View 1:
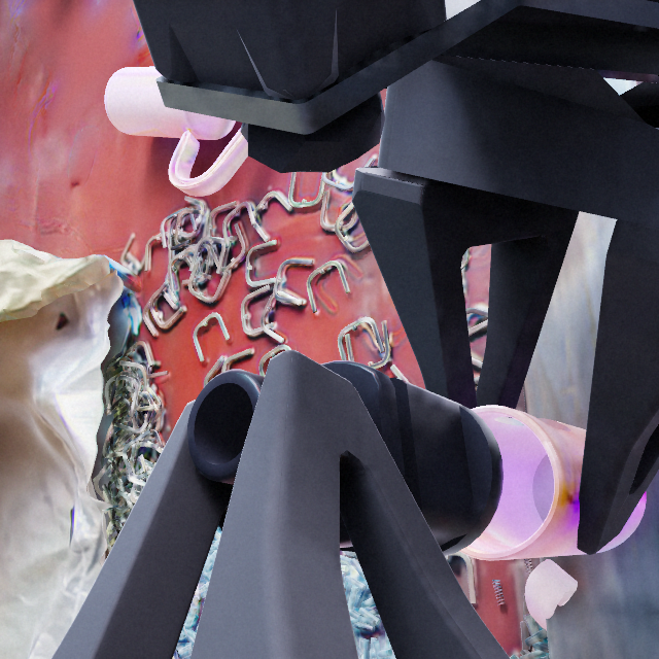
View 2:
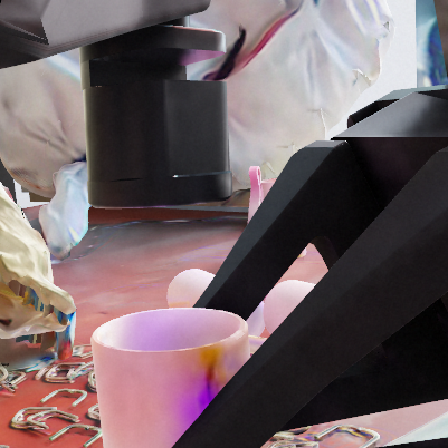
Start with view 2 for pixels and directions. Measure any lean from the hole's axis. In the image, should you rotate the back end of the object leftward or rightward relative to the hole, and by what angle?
Leftward, 3°
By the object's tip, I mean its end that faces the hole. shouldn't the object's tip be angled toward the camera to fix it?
no
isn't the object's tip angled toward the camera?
yes
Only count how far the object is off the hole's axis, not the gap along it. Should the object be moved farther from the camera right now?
Yes
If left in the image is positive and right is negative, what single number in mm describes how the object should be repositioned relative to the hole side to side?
+0.9 mm
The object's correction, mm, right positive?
-0.9 mm
